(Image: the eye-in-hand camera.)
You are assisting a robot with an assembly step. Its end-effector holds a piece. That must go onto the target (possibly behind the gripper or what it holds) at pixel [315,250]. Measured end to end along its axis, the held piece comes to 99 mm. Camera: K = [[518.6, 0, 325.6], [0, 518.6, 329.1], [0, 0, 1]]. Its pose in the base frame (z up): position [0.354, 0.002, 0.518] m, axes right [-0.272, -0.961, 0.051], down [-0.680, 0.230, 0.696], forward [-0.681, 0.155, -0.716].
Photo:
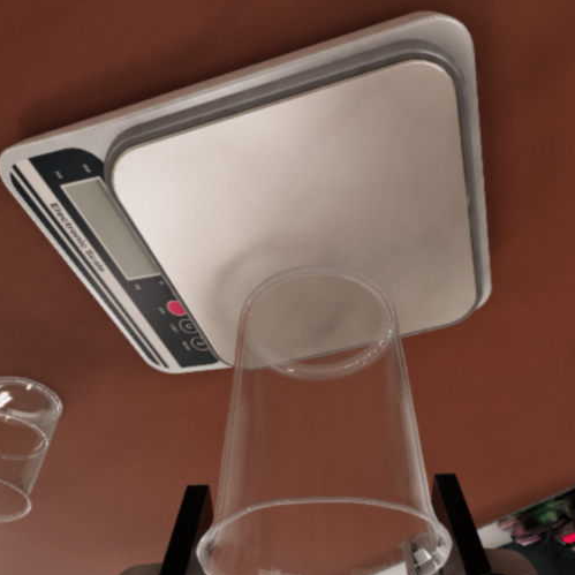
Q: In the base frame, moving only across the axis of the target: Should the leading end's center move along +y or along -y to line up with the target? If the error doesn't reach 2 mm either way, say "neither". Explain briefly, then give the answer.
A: Move right ≈ 0.7 mm, along [-0.24, -0.97, 0.00]
Move farther from the camera ≈ -16.4 mm, along [-0.97, 0.24, 0.00]
y: 0.7 × -0.97 + -16.4 × 0.24 = -4.6 mm
Answer: -y

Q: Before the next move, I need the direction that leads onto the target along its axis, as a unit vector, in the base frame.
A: [0.00, 0.00, -1.00]

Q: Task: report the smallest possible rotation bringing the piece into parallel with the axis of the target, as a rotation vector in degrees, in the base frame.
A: [1, 0, 0]

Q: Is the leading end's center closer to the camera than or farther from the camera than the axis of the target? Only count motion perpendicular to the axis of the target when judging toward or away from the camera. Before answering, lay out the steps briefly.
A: Leading end at x=318, y=323, target at x=315, y=250
Gap along the axis ≈ 30.1 mm
Pushed straight on, it lands at x=315, y=279
Its miss has a component of 28.9 px farther from the camera
Scale that way ≈ 1.76 px/mm
Offset = 28.9 / 1.76 = 16.4 mm
Answer: farther

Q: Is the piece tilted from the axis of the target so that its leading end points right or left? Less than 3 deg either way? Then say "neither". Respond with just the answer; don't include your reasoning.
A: neither

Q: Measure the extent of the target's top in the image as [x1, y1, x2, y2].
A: [90, 43, 481, 375]

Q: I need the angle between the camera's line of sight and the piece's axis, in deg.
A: 44
